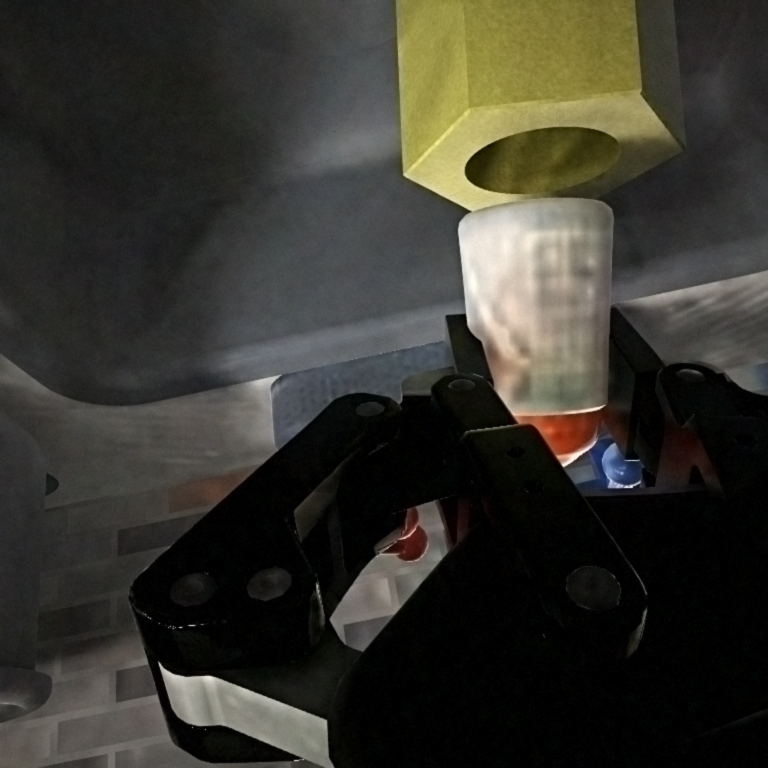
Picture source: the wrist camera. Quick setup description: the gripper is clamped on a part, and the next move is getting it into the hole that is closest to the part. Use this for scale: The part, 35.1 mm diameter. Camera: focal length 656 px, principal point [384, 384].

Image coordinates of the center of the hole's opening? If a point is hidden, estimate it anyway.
[540, 164]
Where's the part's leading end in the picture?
[533, 211]
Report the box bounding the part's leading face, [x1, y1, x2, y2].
[459, 195, 610, 224]
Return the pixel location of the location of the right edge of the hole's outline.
[620, 153]
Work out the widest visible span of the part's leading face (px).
152
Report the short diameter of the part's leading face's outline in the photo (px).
27
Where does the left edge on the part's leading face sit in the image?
[459, 218]
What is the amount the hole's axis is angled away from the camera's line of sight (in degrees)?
67
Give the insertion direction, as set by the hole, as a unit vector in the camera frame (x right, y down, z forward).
[-0.04, -0.99, 0.10]
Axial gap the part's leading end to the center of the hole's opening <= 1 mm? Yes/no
No
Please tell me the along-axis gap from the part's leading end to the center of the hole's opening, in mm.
13.7
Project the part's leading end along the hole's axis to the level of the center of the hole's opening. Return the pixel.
[529, 155]
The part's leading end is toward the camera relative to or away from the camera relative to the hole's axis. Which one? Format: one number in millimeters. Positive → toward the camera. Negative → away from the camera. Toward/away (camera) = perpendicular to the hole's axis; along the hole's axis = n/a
5.9
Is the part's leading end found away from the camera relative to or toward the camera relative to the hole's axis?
Toward
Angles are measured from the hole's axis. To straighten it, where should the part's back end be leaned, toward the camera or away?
It should be leaned toward the camera.
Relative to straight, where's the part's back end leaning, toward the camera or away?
It's leaning away from the camera.
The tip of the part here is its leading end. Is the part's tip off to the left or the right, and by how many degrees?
The right, 2°
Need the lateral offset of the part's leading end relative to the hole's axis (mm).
6.4
